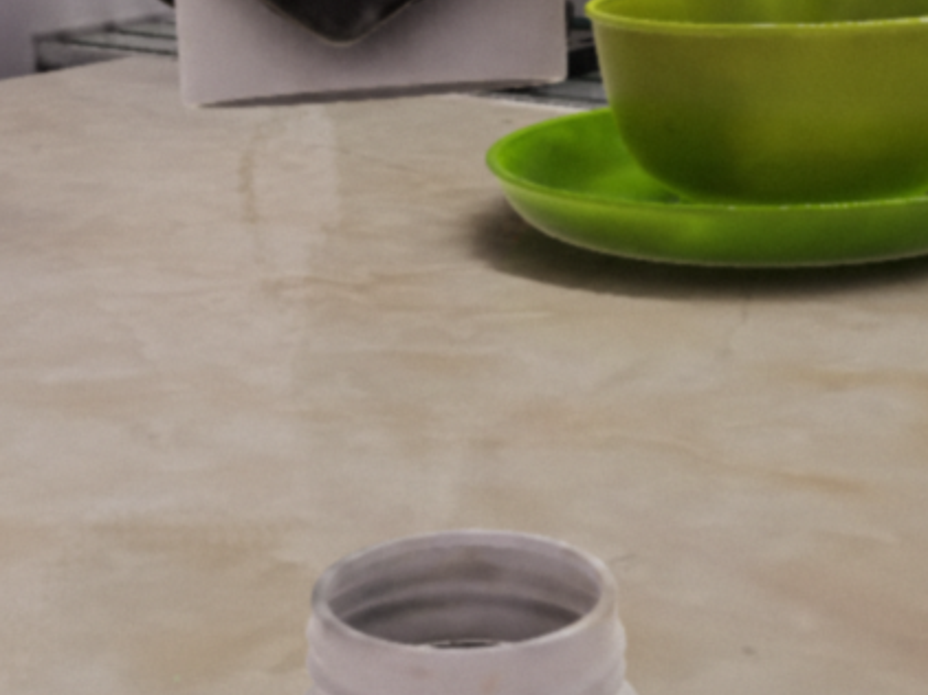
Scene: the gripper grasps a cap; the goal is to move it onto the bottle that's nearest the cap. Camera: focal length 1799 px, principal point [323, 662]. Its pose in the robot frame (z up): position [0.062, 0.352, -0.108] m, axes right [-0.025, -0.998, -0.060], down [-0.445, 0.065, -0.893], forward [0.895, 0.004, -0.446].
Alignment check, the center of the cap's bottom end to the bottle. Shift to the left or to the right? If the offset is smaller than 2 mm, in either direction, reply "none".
Right
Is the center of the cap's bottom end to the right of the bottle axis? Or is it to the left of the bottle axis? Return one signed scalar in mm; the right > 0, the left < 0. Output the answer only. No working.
-5.4
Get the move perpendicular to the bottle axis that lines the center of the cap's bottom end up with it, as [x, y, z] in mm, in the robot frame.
[-8.5, -4.9, 0.0]
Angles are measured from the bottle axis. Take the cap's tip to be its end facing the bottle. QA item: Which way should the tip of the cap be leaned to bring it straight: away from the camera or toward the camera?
The tip should be leaned 11.0° away from the camera.
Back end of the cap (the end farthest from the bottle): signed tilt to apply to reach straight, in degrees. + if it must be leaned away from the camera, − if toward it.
-11.0°
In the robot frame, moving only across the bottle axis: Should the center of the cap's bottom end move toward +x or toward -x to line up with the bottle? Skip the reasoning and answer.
-x
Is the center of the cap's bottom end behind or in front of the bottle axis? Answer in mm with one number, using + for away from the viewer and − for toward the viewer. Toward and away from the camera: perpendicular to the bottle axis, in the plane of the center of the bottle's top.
+8.2
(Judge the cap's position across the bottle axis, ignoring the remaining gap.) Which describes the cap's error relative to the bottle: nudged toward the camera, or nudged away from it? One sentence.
It's nudged away from the camera.
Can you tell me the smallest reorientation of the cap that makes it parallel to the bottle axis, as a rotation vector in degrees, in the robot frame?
[0, -11, 0]
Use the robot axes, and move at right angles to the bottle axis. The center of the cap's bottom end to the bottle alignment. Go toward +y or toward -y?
-y
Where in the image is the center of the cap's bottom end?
[374, 93]
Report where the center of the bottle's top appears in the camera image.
[462, 585]
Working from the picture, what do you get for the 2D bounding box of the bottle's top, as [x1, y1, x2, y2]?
[312, 528, 614, 654]
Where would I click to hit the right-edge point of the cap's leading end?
[567, 79]
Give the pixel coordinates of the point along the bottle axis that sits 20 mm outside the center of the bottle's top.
[456, 341]
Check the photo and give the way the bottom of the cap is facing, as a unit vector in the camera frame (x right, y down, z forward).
[0.07, 0.96, 0.27]
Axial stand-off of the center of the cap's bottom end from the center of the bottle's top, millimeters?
36.9 mm
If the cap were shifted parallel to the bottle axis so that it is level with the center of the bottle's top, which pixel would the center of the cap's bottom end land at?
[395, 548]
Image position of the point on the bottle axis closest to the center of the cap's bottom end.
[449, 108]
